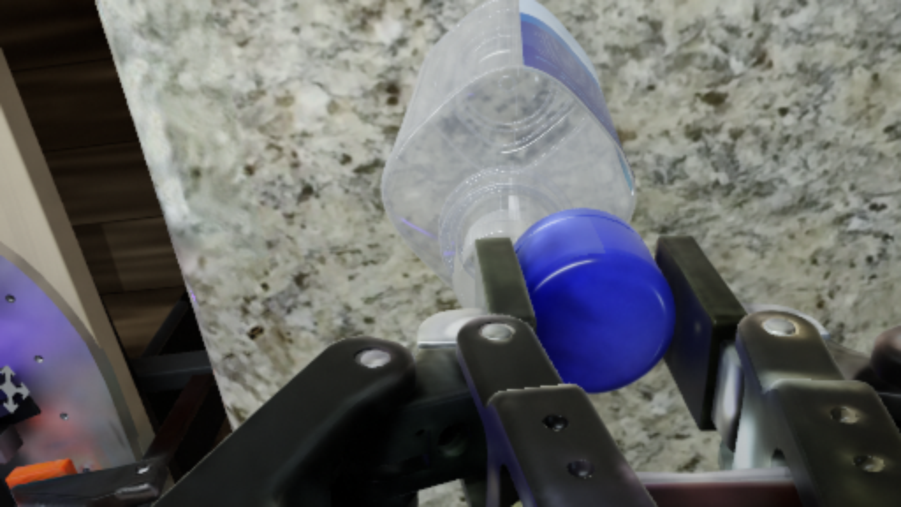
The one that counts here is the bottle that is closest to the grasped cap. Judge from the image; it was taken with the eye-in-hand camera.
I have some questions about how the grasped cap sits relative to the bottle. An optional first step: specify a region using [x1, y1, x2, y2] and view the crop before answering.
[330, 0, 780, 450]
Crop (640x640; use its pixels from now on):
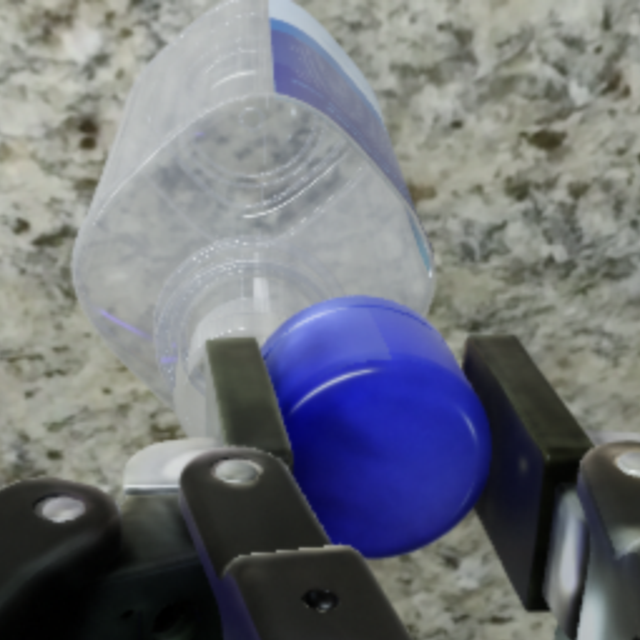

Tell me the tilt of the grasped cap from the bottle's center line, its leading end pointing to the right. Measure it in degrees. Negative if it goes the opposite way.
-6

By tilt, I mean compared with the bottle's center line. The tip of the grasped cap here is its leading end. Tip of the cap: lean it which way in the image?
Right

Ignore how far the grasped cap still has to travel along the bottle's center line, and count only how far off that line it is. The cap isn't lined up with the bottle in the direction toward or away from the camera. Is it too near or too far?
Too near

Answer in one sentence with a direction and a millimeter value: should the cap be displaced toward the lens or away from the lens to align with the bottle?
It should be displaced 7.2 mm away from the lens.

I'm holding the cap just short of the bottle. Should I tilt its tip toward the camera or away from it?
Toward the camera.
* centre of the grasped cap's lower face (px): (350,394)
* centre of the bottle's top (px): (252,398)
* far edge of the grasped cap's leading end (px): (356,486)
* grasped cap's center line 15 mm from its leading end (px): (369,440)
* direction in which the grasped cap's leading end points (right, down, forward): [-0.04, -0.39, 0.92]
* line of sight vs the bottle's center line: 28°
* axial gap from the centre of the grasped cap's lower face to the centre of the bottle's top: 14.5 mm
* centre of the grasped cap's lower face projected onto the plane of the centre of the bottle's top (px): (343,351)
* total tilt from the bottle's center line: 6°
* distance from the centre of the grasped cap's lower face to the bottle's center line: 16.5 mm
